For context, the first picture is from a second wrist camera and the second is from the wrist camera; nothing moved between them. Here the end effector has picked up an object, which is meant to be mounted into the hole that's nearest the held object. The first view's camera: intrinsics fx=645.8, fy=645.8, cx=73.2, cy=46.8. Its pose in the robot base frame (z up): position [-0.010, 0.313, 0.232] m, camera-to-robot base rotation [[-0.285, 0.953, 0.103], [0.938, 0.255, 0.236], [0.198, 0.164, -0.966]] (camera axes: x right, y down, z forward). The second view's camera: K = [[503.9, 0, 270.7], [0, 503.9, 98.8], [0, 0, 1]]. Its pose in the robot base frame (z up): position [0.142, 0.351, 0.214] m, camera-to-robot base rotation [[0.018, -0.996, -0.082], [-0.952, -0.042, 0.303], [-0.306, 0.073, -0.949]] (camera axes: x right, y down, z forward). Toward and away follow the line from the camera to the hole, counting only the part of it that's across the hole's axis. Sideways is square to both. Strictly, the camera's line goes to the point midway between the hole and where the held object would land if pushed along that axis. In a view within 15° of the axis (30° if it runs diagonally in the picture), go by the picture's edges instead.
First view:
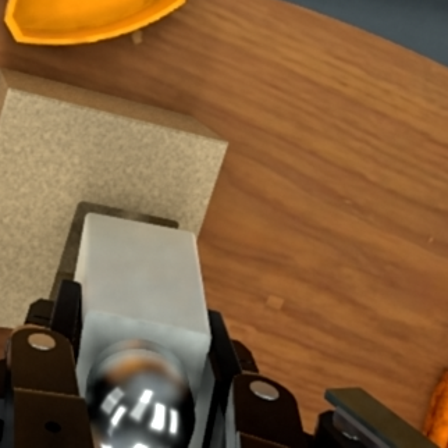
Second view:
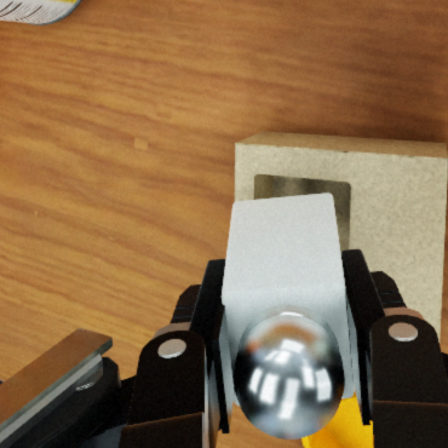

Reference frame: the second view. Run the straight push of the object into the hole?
Not yet. Swing the object's tail end 16° to the left, pivoting on its leading end. Roll it 7° clockwise, as seen from its tail end. Shift the object 1.5 mm to the right and 2.6 mm toward the top of the picture. Then slide it straight in.
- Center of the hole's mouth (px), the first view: [114, 261]
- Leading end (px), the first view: [131, 273]
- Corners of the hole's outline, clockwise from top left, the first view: [78, 199], [180, 221], [148, 320], [46, 303]
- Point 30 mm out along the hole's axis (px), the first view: [140, 311]
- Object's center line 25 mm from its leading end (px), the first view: [133, 310]
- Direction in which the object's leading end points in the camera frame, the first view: [0.07, -0.06, 1.00]
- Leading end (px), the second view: [287, 244]
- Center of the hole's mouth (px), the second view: [300, 226]
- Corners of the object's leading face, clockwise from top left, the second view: [232, 200], [332, 191], [341, 287], [243, 295]
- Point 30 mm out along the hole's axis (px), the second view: [276, 255]
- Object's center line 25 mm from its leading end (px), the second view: [287, 276]
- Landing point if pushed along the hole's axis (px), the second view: [296, 232]
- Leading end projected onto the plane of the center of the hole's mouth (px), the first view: [120, 255]
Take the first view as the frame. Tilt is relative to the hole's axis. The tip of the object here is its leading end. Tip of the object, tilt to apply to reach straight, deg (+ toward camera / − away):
13°
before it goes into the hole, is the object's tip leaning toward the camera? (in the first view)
no
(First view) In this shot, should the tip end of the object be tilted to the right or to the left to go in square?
It should be tilted to the left.
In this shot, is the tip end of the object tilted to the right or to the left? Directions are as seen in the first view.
It's tilted to the right.
